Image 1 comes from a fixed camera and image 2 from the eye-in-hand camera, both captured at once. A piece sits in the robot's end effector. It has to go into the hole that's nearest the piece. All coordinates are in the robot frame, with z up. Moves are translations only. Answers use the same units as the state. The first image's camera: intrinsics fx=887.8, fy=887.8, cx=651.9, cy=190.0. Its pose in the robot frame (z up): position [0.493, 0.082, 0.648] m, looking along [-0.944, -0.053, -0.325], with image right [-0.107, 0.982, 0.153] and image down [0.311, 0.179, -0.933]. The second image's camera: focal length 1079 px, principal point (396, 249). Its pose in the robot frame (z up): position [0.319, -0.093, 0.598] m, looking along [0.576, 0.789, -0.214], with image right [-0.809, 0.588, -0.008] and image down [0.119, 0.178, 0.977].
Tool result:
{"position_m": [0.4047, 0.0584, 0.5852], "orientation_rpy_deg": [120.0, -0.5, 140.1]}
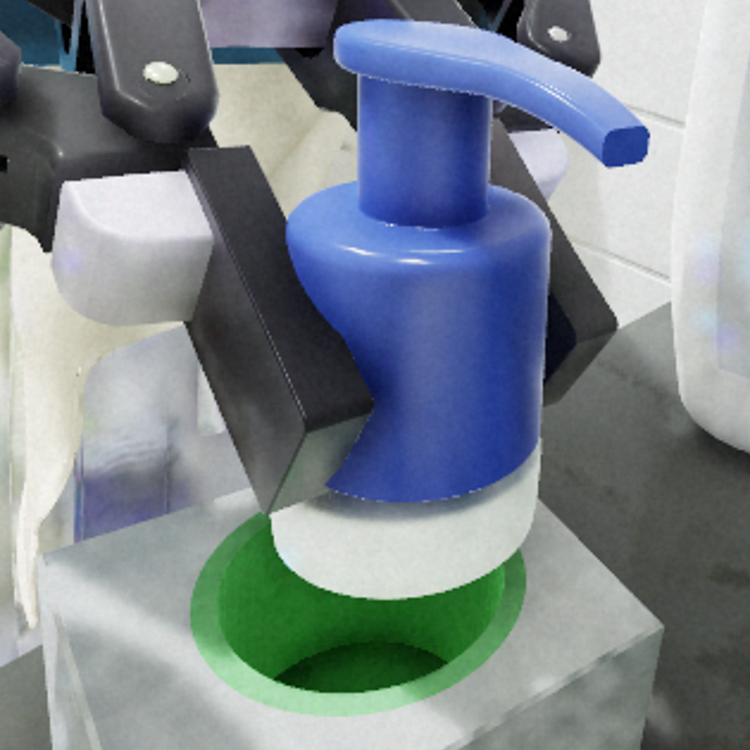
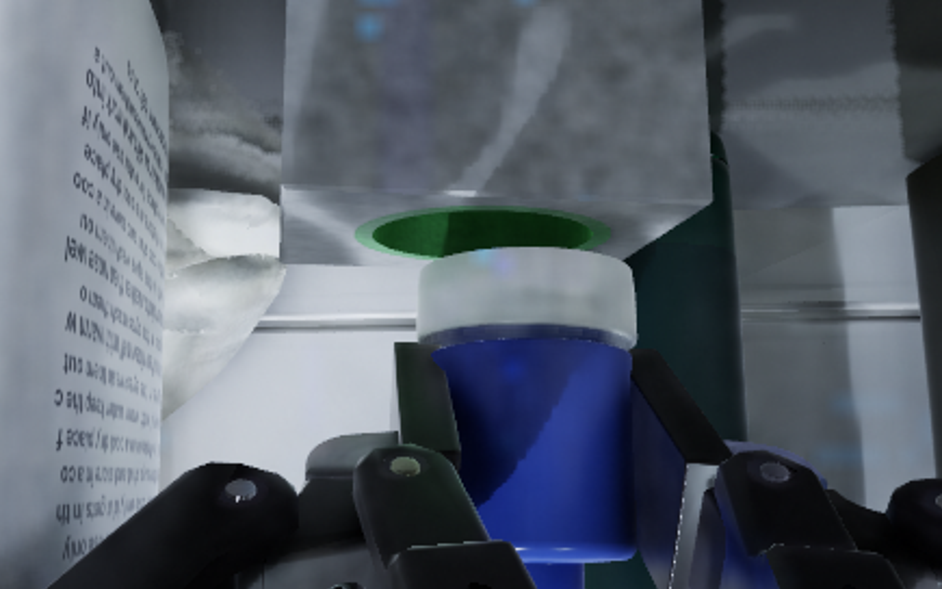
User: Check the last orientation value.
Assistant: [120.0, -0.5, 140.1]
